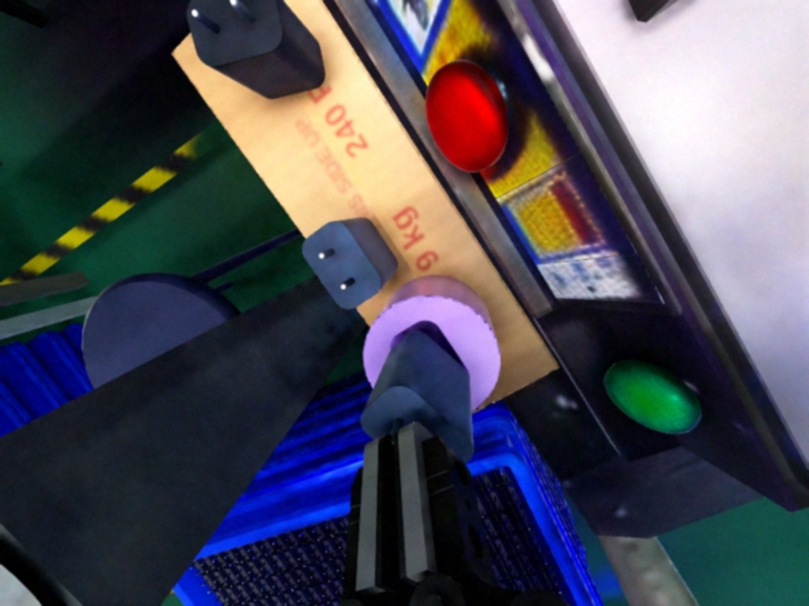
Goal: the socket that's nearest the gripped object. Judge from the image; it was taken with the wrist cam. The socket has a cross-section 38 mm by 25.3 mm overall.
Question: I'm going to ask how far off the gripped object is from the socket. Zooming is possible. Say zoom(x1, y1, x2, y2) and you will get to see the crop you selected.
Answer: zoom(350, 270, 520, 440)
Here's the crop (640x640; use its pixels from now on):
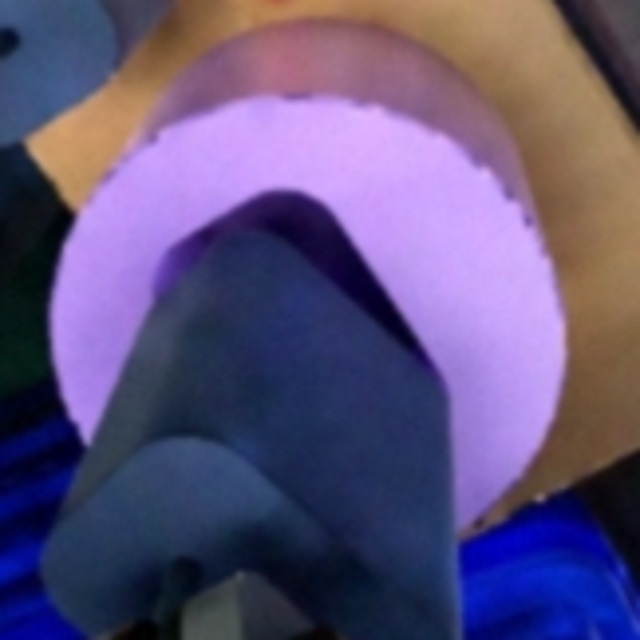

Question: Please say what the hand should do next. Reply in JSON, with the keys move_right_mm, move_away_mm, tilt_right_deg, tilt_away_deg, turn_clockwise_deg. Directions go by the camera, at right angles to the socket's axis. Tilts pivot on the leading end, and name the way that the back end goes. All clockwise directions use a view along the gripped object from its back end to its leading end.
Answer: {"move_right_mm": 0.2, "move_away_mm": -2.7, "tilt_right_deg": 0, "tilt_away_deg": -2, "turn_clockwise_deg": 14}

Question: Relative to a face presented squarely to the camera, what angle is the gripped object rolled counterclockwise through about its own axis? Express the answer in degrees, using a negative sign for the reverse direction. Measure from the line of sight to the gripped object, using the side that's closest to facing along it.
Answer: -34

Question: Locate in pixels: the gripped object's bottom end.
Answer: [295, 369]

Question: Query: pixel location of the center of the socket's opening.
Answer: [300, 347]

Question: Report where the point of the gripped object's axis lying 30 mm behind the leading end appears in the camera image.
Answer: [270, 511]

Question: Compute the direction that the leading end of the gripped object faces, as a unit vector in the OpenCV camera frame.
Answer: [0.15, -0.30, 0.94]

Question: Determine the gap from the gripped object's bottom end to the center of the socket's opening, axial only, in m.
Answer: 0.0007 m

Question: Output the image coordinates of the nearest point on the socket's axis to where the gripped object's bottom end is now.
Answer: [300, 349]

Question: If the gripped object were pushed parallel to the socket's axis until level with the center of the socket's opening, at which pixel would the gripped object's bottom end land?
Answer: [295, 367]
